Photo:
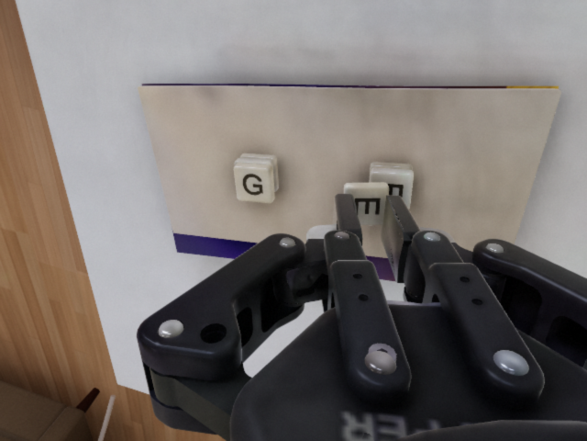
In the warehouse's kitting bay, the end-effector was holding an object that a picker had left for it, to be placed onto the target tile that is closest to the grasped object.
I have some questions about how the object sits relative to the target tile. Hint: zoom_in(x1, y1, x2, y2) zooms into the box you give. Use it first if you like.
zoom_in(270, 130, 410, 270)
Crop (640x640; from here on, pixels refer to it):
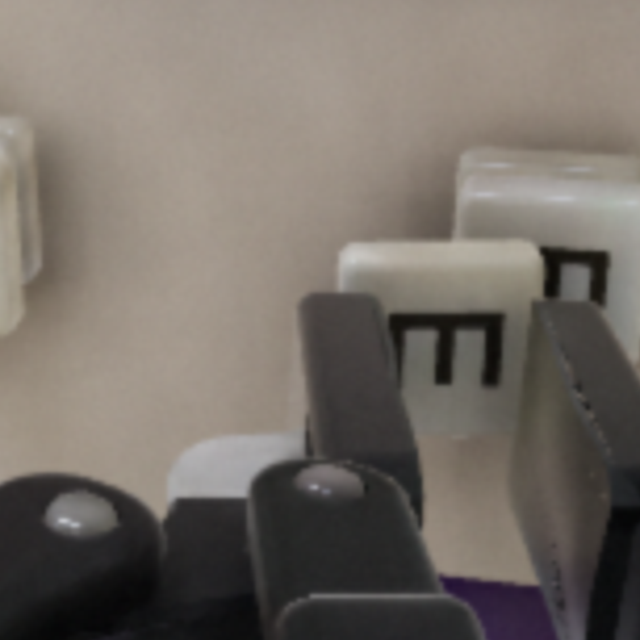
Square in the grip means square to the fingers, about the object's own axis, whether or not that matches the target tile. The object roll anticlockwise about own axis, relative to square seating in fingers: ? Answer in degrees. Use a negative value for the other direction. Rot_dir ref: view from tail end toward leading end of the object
+2
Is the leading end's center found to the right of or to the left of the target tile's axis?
left
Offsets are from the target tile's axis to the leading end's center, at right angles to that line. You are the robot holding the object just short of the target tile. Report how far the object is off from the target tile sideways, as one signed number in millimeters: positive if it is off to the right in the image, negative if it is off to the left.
-10 mm
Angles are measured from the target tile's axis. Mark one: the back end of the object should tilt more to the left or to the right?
left
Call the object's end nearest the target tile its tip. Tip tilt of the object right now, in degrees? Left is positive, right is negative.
+13°
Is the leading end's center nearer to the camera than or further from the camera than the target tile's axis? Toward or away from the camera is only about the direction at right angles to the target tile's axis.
further
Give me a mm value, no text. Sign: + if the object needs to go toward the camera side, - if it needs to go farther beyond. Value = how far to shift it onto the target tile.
2
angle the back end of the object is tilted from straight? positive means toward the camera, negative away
+6°
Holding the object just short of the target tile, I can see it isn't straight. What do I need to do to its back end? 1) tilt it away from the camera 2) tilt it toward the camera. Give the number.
1
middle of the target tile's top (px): [549, 283]
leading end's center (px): [433, 331]
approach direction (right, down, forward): [0.26, -0.50, 0.83]
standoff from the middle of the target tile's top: 10 mm
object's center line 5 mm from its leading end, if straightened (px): [427, 354]
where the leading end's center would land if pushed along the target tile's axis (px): [443, 287]
